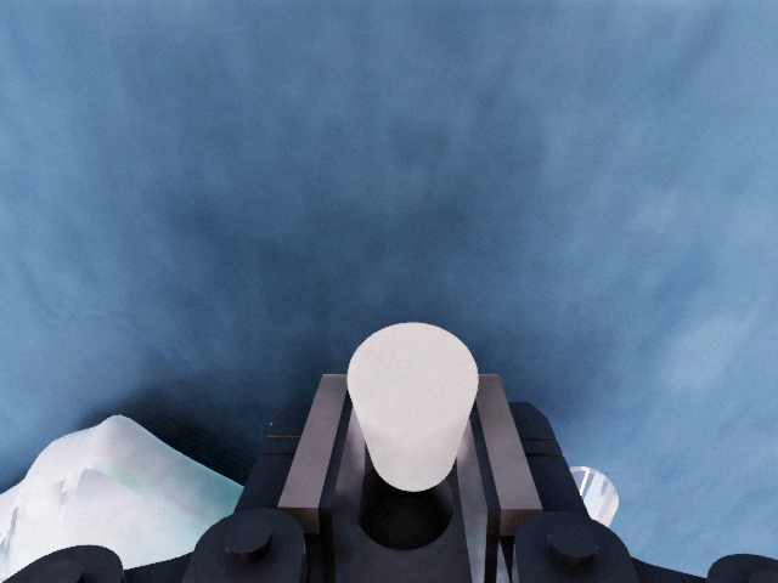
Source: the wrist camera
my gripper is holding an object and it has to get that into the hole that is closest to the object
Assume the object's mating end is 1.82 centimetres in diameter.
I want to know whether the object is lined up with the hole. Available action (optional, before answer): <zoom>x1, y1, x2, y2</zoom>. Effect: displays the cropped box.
<zoom>180, 173, 590, 583</zoom>
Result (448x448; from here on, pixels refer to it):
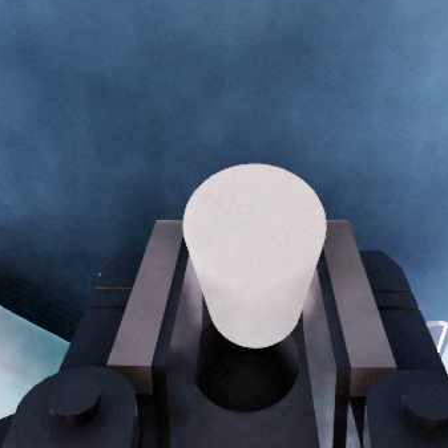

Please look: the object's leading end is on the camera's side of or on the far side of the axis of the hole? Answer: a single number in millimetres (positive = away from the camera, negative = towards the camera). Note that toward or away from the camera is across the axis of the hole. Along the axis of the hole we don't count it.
-2

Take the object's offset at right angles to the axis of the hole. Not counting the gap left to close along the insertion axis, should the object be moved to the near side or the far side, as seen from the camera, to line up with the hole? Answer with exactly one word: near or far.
far

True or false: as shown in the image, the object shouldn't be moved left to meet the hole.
False

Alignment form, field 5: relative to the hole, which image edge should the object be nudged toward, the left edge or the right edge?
Left edge

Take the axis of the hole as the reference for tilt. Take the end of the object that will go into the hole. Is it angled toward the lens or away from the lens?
Away from the lens

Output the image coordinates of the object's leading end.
(254, 303)

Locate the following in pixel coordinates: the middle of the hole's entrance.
(244, 358)

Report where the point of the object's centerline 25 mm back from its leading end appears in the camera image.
(254, 227)

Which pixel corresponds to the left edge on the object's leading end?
(208, 304)

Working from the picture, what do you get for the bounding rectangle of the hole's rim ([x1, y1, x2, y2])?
[190, 311, 299, 412]

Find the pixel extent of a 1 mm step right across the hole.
5.1

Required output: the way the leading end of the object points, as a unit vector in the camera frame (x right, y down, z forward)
[0.04, 0.65, 0.76]

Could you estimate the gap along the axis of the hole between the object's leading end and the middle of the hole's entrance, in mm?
20 mm

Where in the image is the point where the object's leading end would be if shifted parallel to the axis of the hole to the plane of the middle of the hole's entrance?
(255, 366)

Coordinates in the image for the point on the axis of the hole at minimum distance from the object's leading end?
(242, 295)
